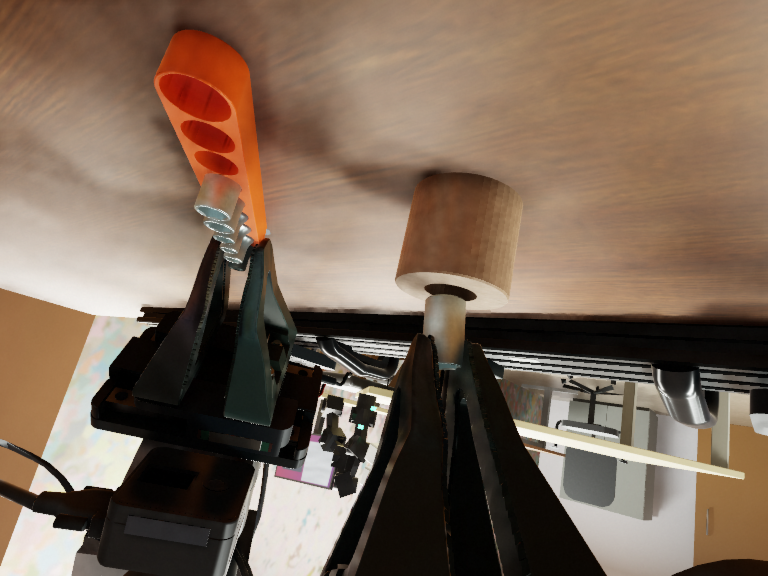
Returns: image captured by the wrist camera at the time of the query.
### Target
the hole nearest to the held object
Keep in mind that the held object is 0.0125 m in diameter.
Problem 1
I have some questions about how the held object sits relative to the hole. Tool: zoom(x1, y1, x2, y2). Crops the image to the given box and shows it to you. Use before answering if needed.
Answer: zoom(390, 260, 510, 380)
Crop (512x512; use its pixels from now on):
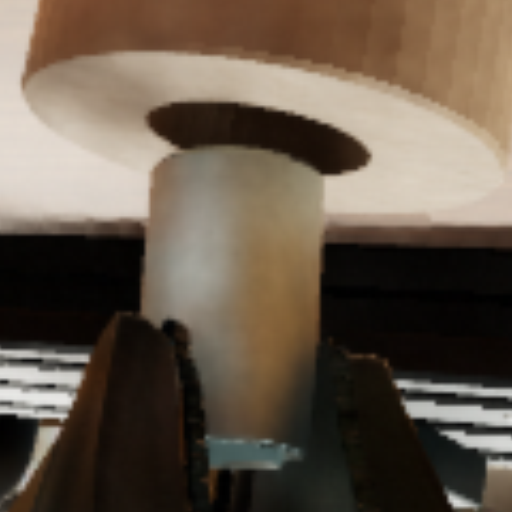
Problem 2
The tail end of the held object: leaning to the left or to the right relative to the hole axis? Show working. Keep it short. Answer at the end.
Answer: Leading end at [237, 171]
20 mm back along its center line: [221, 447]
If it were straight, that would be at [186, 444]
The difference has a component of 34.7 px to the right
At about 14.6 px/mm, that's 34.7 / 14.6 = 2.4 mm
Its tail end leans asin(2.4 / 20) = 7° that way, so its leading end points to the left
Answer: right
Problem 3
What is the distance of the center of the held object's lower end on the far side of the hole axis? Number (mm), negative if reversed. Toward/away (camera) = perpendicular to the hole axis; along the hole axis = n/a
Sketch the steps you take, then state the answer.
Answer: Leading end at [237, 171], hole at [257, 140]
Gap along the axis ≈ 2.0 mm
Pushed straight in, it lands at [242, 146]
Its miss has a component of 8.6 px further from the camera
Scale that way ≈ 3.95 px/mm
Offset = 8.6 / 3.95 = 2.2 mm
Answer: +2.2
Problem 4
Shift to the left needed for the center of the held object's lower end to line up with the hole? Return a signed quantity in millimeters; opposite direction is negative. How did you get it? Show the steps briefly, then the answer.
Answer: Leading end at [237, 171], hole at [257, 140]
Gap along the axis ≈ 2.0 mm
Pushed straight in, it lands at [242, 146]
Its miss has a component of 13.7 px to the left
Scale that way ≈ 14.06 px/mm
Offset = 13.7 / 14.06 = 1.0 mm
Answer: -1.0
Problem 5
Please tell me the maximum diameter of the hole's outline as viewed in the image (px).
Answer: 228 px
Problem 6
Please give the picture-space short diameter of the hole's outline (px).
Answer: 64 px
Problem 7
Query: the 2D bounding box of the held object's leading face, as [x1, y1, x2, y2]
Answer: [151, 144, 324, 197]
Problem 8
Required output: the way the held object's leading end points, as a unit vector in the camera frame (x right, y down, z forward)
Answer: [0.10, -0.94, 0.32]
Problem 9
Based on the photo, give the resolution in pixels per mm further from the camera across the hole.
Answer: 4.0
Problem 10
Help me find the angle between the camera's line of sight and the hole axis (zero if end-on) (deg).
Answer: 73°
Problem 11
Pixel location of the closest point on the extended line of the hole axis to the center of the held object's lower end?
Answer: [252, 166]
